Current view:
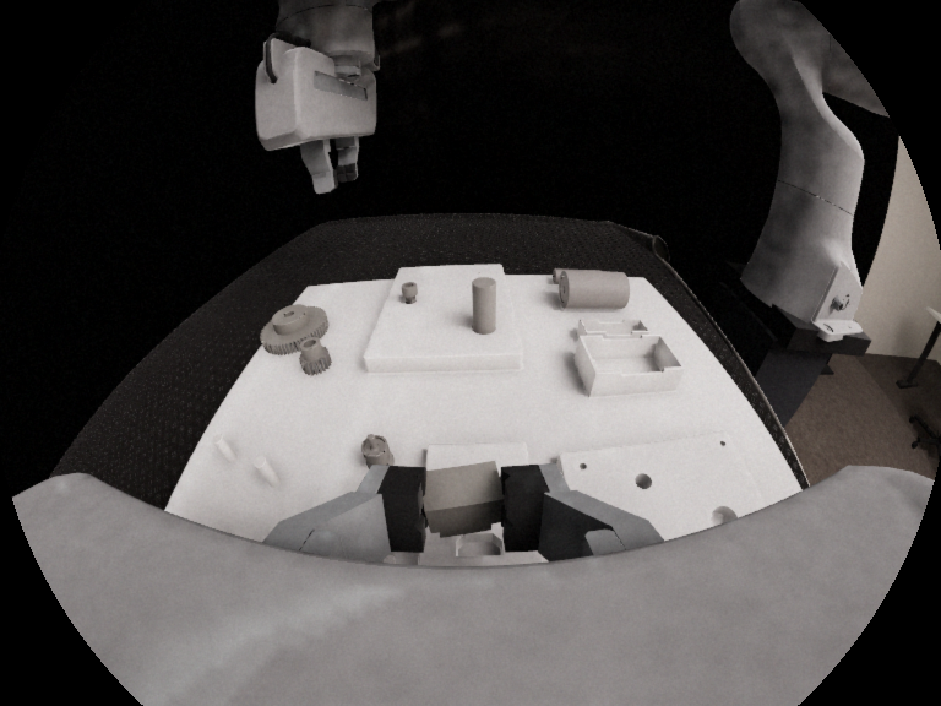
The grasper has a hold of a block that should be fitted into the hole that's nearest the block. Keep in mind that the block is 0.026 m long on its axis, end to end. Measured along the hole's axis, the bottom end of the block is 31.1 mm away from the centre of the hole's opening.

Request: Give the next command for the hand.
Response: Shift the block 5 mm right and 3 mm away from the camera. Then guide it straight in.
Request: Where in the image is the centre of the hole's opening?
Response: (479,544)
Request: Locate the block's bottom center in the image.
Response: (463,523)
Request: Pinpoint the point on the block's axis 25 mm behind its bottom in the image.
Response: (461,486)
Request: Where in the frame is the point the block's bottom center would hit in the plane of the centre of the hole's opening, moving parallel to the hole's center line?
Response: (467,551)
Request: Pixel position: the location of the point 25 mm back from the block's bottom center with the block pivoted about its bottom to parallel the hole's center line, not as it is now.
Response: (459,486)
